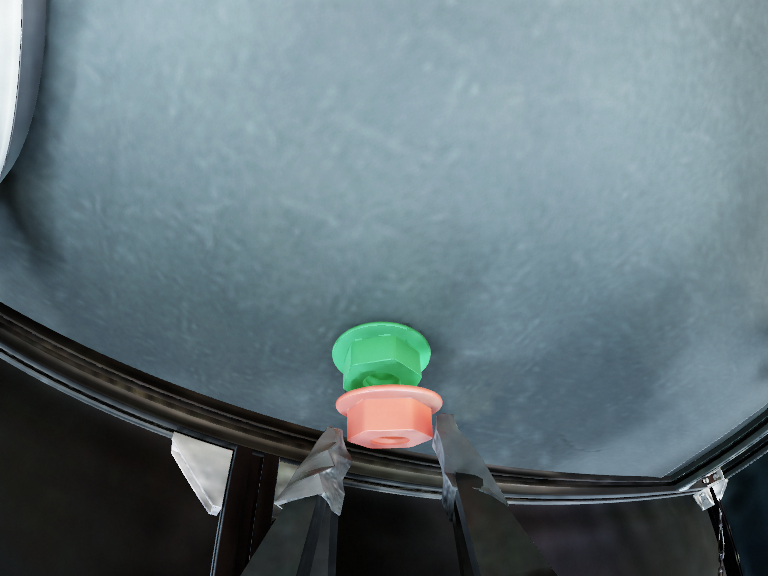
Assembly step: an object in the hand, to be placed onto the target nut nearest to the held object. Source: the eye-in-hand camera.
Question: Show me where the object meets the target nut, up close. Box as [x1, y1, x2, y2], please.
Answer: [300, 310, 470, 480]
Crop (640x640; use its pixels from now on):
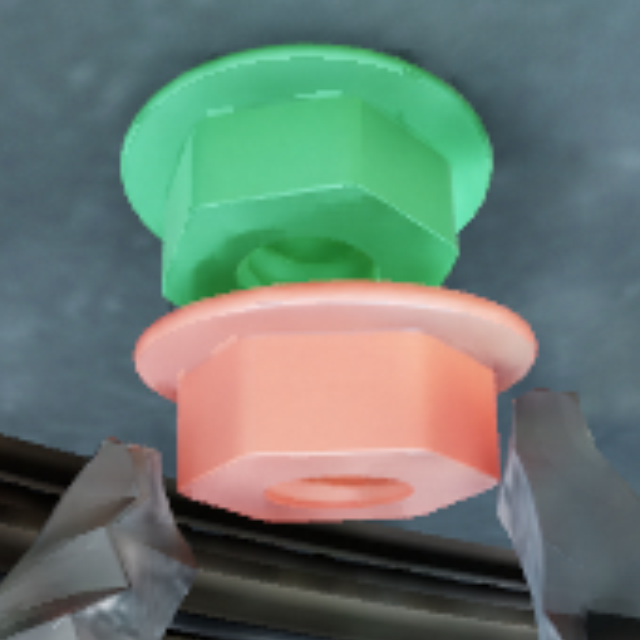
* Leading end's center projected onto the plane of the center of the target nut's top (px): [334, 292]
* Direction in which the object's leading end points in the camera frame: [-0.02, -0.80, 0.59]
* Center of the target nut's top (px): [306, 279]

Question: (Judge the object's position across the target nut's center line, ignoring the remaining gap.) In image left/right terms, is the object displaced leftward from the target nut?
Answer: No

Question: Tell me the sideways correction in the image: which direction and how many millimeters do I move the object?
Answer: Left, 2.4 mm
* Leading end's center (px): [335, 350]

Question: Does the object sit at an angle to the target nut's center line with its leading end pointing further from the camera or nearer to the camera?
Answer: Nearer

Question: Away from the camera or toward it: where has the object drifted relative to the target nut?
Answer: Away from it
